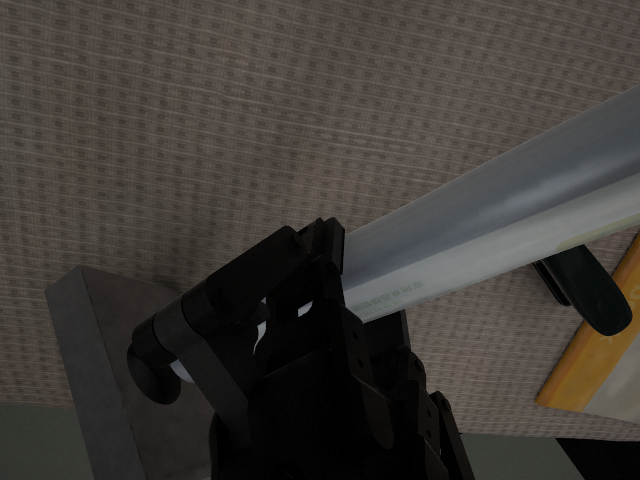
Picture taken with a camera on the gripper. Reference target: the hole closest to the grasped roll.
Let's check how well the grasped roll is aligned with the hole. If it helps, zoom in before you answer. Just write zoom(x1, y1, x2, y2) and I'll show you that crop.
zoom(80, 280, 220, 420)
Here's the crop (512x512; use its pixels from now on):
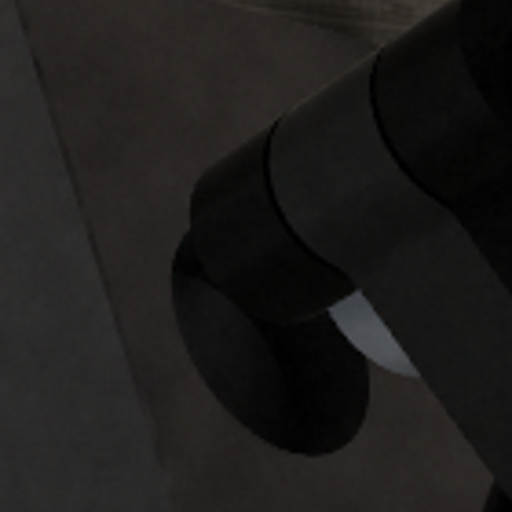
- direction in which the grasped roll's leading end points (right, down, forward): [-0.75, 0.39, 0.54]
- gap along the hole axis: 17.8 mm
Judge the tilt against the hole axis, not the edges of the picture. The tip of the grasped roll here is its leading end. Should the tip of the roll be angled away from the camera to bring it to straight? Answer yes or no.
no
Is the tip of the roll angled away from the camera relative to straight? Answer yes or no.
yes
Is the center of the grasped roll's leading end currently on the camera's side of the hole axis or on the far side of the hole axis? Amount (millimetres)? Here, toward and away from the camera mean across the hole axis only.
13.5 mm to the far side
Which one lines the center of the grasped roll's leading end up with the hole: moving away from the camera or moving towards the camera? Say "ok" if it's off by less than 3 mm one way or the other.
towards
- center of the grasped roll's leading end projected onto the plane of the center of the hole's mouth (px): x=326, y=313
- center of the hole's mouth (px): x=275, y=331
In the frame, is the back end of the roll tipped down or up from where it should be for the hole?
down
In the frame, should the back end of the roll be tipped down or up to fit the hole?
up
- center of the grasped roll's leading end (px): x=414, y=252
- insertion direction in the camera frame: [-0.81, 0.57, 0.16]
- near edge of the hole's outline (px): x=203, y=380
